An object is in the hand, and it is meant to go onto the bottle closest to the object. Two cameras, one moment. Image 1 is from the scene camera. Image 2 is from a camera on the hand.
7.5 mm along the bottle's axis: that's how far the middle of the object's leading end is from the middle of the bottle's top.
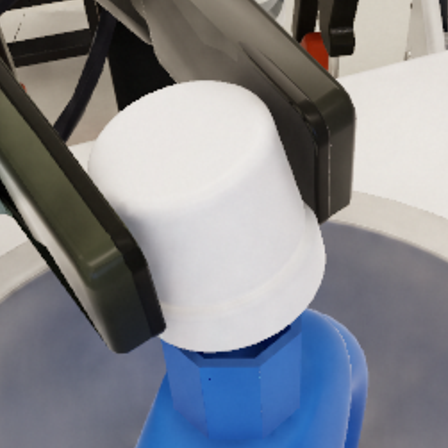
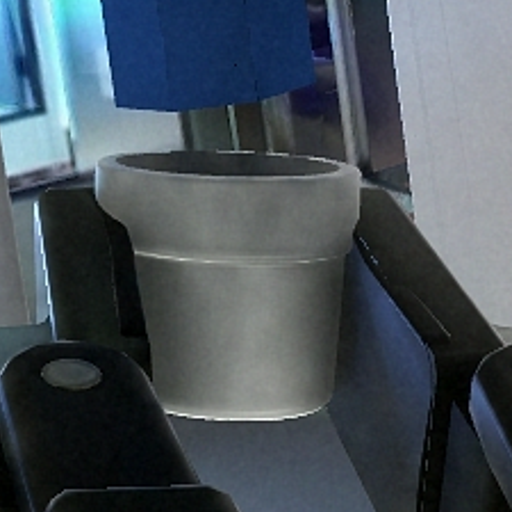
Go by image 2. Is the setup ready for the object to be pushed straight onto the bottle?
No. Swing the object's tail end 9° right and 7° away from the camera, pivoting on its leading end. Then slide it straight on.
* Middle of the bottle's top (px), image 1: [231, 309]
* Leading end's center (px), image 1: [228, 272]
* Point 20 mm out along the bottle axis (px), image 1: [223, 201]
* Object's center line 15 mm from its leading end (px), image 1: [196, 190]
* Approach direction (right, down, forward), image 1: [0.06, 0.65, 0.75]
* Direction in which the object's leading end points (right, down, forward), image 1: [0.26, 0.62, 0.74]
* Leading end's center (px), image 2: [225, 163]
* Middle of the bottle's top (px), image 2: [214, 88]
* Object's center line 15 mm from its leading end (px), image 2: [222, 314]
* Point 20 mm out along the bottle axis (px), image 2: [243, 284]
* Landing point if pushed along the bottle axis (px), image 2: [215, 88]
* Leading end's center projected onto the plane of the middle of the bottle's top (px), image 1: [231, 309]
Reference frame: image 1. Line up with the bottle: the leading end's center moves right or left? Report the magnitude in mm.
0.0 mm
